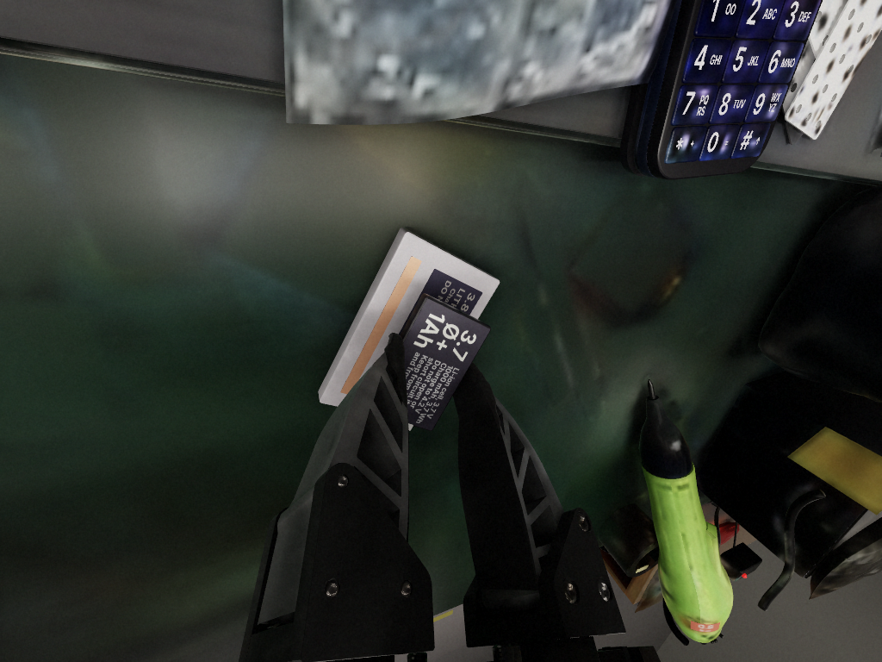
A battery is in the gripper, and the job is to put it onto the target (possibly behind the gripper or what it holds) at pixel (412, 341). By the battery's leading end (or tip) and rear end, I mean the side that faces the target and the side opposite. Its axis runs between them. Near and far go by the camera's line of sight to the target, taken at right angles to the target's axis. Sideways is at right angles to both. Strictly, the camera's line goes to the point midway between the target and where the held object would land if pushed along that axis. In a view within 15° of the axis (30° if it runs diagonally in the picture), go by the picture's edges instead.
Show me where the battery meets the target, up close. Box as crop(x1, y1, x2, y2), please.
crop(250, 130, 630, 510)
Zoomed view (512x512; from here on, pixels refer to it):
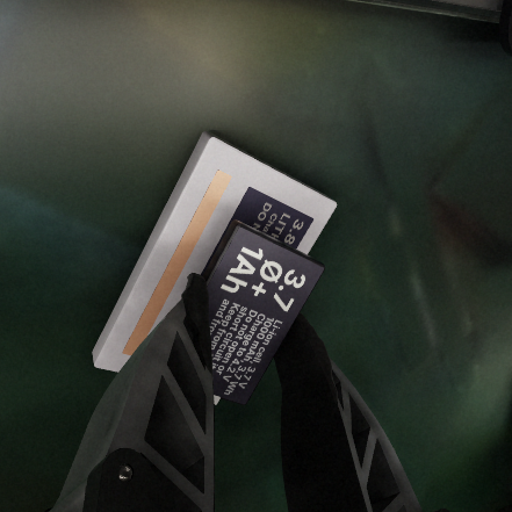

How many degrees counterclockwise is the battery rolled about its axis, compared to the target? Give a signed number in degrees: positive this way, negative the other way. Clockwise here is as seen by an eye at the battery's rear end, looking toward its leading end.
-1.4

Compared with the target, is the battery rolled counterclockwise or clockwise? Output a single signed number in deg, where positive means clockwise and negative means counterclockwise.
1.4

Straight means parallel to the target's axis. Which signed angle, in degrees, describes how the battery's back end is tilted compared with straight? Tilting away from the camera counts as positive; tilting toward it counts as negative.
-6.9°

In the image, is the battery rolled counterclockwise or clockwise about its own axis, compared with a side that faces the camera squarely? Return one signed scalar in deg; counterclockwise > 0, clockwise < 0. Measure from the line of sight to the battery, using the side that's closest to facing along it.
30.8

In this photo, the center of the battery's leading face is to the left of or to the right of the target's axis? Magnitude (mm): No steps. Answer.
0.1 mm left
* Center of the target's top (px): (218, 284)
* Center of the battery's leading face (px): (237, 315)
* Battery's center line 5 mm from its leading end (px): (242, 322)
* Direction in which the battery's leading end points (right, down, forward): [-0.33, -0.35, 0.88]
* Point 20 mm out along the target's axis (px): (238, 316)
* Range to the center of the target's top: 16.2 cm
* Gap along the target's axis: 19.1 mm
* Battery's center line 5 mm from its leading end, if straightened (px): (242, 324)
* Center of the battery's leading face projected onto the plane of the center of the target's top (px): (218, 285)
